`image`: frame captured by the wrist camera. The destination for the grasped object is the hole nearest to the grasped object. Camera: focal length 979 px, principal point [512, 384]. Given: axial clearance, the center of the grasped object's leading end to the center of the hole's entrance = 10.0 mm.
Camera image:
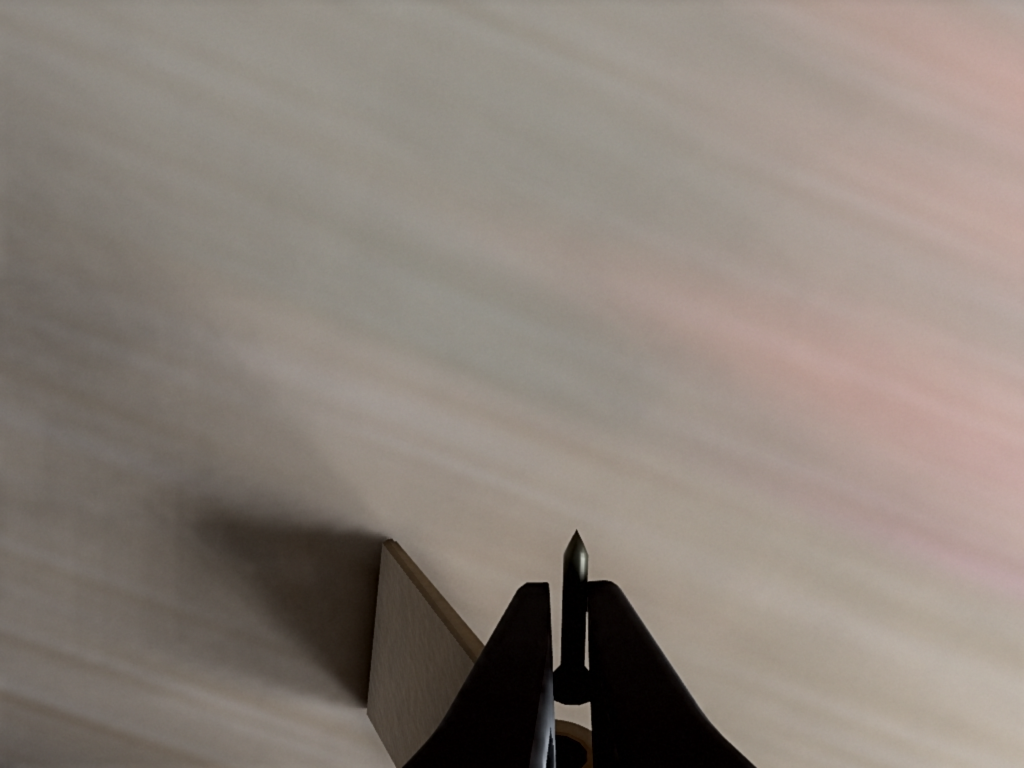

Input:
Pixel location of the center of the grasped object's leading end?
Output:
[571, 689]

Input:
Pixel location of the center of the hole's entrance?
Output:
[560, 752]

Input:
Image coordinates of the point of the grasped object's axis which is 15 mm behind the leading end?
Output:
[575, 571]

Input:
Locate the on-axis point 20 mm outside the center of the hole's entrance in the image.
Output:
[584, 603]

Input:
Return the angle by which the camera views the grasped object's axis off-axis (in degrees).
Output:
55

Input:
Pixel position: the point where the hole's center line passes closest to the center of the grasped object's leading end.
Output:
[572, 680]

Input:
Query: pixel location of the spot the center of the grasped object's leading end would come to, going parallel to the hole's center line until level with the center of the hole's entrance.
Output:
[559, 762]

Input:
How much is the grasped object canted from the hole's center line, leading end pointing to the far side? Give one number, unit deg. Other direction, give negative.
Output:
+1

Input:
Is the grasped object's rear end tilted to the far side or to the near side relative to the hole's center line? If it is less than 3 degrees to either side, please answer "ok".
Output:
ok

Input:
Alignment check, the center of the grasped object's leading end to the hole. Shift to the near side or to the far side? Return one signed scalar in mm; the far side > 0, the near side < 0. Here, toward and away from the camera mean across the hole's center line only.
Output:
+1.8

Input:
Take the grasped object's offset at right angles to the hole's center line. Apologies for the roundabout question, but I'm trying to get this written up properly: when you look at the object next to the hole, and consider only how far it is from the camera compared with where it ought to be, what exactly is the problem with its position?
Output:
It's too close to the camera

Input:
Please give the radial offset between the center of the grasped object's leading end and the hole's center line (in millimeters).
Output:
1.8
